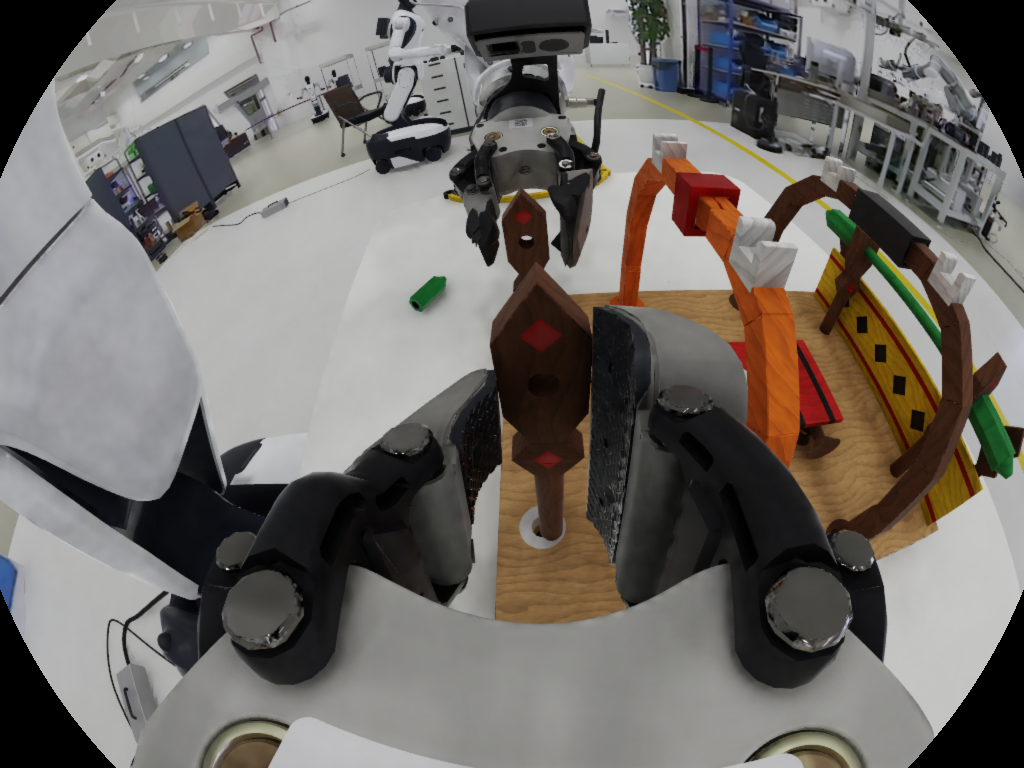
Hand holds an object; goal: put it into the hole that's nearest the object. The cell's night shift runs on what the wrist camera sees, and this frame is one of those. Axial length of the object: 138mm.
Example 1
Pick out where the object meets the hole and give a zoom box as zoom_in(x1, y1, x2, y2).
zoom_in(500, 480, 600, 580)
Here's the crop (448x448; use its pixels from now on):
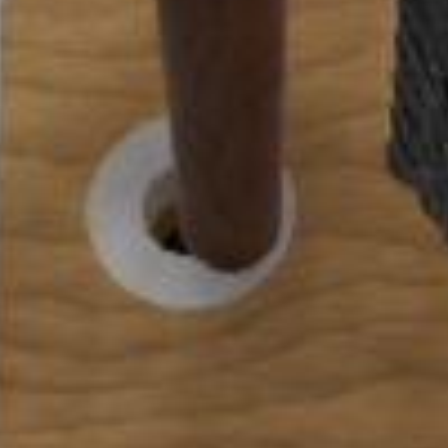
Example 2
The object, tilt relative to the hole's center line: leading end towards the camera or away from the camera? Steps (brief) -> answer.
Leading end at (231, 237)
50 mm back along its center line: (221, 14)
If it were straight, that would be at (210, 73)
The difference has a component of 57.7 px away from the camera
At about 10.82 px/mm, that's 57.7 / 10.82 = 5.3 mm
Its top leans asin(5.3 / 50) = 6° that way, so its leading end points towards the camera
=> Towards
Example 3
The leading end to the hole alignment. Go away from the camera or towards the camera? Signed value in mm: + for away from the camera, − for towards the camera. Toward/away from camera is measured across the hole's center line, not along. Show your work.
Leading end at (231, 237), hole at (190, 209)
Gap along the axis ≈ 7.2 mm
Pushed straight in, it lands at (233, 254)
Its miss has a component of 51.9 px towards the camera
Scale that way ≈ 8.2 px/mm
Offset = 51.9 / 8.2 = 6.3 mm
=> 6.3
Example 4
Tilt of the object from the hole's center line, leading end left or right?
Left
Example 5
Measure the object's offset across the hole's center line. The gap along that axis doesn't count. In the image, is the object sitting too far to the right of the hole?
Yes
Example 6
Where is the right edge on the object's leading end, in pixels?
(273, 230)
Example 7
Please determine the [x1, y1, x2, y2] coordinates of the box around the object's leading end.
[187, 198, 274, 277]
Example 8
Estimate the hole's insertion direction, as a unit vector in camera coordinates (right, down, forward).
[0.13, 0.62, 0.77]
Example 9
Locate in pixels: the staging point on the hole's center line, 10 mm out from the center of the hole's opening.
(185, 183)
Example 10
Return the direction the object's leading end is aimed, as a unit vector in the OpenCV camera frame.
[0.10, 0.71, 0.70]
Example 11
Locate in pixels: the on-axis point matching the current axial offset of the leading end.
(186, 190)
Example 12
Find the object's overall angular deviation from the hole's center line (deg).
6°
